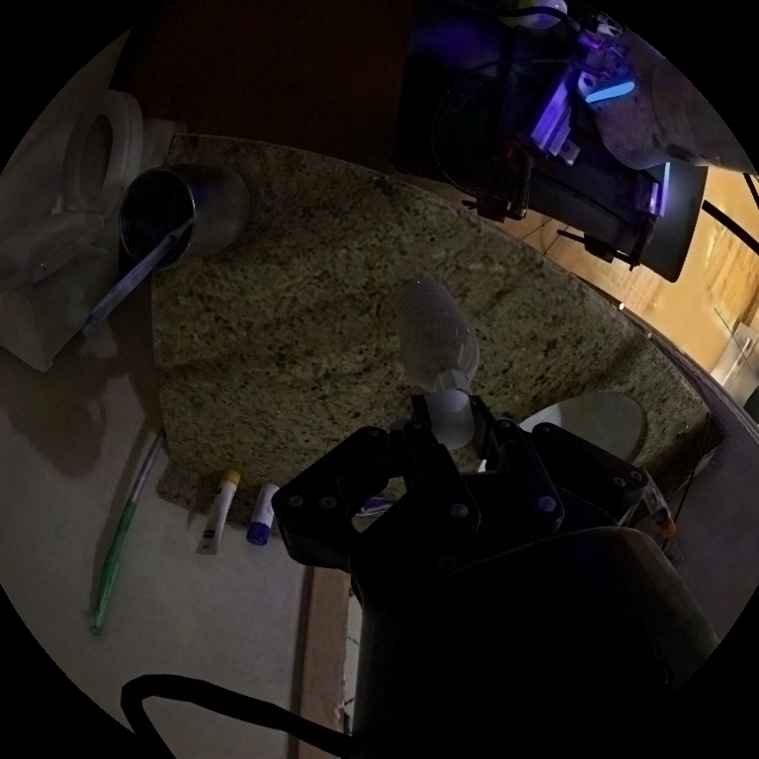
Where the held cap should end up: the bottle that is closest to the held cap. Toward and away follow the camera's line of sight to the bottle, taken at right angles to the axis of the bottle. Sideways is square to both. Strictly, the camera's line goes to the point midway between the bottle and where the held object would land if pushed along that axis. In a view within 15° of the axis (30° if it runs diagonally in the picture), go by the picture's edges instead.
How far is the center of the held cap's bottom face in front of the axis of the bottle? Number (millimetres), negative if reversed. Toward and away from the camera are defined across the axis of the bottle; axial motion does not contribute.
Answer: +3.8
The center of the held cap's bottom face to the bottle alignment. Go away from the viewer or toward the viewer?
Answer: away
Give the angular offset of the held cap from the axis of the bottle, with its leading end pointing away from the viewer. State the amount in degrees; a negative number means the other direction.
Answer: -8
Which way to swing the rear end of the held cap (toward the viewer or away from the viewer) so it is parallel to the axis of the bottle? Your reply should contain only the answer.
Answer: toward
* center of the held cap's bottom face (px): [445, 405]
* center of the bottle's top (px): [456, 401]
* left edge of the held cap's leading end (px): [421, 411]
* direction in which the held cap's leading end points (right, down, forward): [0.02, -0.70, 0.71]
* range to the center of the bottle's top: 17.8 cm
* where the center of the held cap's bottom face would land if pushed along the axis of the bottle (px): [444, 400]
